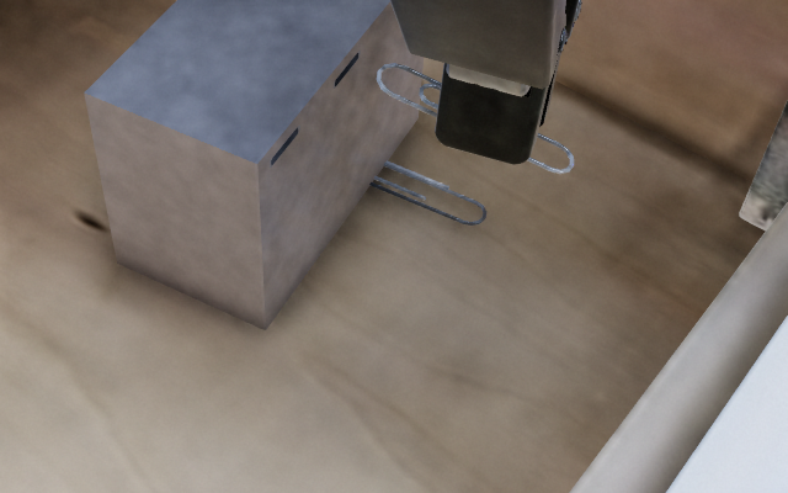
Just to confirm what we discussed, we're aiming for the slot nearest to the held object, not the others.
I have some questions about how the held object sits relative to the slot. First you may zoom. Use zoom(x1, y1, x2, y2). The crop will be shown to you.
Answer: zoom(320, 0, 500, 180)
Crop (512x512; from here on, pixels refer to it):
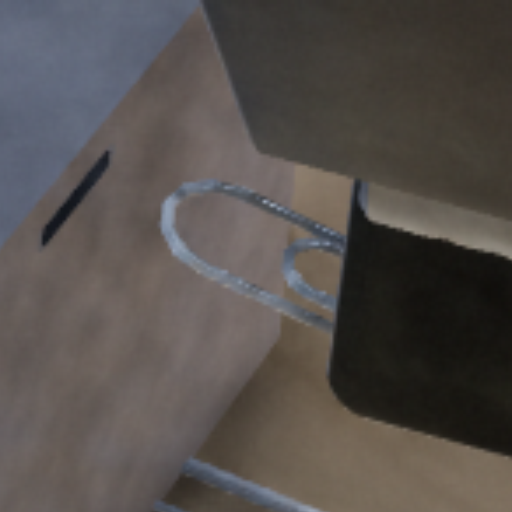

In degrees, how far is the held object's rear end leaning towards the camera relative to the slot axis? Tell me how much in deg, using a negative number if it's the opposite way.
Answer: -16

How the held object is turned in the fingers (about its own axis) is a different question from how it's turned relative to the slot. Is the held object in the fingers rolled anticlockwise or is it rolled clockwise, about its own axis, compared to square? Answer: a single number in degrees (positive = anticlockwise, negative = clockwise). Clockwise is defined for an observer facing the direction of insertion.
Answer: 1

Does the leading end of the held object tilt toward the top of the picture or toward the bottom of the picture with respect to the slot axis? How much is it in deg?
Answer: 4° up

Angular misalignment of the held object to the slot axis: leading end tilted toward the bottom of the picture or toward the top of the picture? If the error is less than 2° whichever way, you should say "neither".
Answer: up

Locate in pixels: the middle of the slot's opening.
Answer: (76, 197)

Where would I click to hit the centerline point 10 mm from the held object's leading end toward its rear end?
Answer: (277, 256)

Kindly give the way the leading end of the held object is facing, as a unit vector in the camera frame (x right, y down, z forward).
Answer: [-0.91, -0.42, -0.03]

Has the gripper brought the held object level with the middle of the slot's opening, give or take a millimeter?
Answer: no

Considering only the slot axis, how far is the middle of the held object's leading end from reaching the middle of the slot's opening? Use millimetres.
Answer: 7.3 mm

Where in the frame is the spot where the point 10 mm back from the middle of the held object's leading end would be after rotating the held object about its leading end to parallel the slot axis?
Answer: (276, 245)

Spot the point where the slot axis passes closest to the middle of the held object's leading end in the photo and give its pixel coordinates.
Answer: (157, 228)

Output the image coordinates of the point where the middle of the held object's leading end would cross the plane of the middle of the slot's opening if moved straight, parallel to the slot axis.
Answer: (81, 171)
